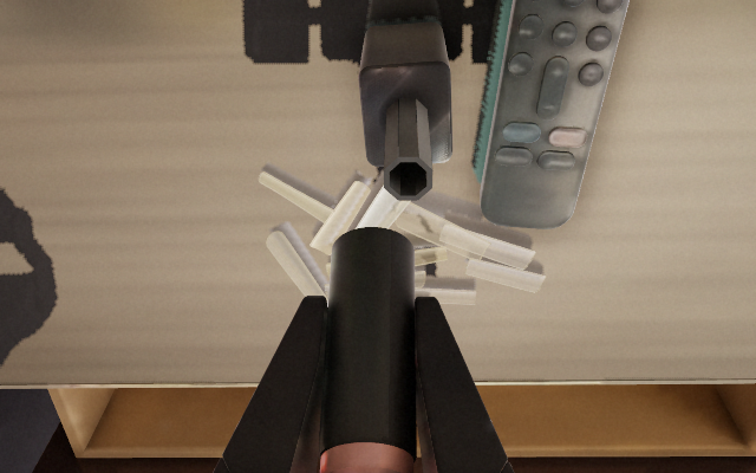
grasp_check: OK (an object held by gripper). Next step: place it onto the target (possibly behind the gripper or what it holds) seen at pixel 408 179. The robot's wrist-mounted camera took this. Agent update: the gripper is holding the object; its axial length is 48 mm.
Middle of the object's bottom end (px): [373, 253]
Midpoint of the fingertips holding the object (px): [364, 308]
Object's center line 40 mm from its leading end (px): [367, 441]
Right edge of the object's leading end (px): [414, 254]
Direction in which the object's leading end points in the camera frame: [0.02, -0.77, 0.63]
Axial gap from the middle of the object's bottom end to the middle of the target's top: 33.2 mm
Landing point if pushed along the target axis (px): [377, 178]
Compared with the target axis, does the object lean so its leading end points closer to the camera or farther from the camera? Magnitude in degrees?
Closer, 18.2 degrees
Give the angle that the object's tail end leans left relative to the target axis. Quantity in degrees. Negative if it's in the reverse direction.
-0.6
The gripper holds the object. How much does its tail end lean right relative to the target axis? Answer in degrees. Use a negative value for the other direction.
0.6
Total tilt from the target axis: 18.2 degrees
